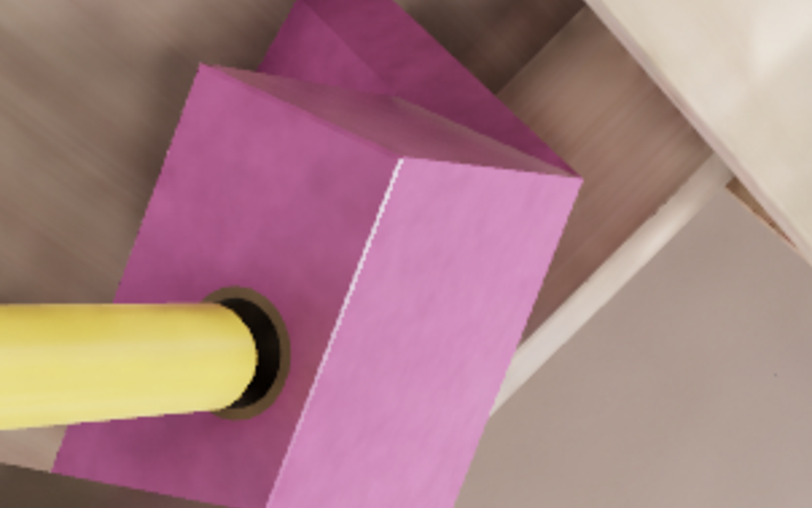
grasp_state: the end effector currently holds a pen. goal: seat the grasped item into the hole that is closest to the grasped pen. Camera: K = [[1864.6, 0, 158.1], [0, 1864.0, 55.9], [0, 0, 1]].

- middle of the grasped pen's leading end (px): (221, 356)
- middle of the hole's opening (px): (234, 352)
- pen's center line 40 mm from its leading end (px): (43, 367)
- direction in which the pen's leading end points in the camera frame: [0.58, 0.09, 0.81]
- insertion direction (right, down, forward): [0.59, 0.10, 0.80]
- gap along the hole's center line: 4 mm
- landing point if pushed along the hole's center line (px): (237, 355)

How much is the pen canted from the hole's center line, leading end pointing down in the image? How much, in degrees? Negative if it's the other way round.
-0.5

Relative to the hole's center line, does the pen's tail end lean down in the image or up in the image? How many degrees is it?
down, 0.5°

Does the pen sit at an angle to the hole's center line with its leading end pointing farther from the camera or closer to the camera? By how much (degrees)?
farther, 0.6°
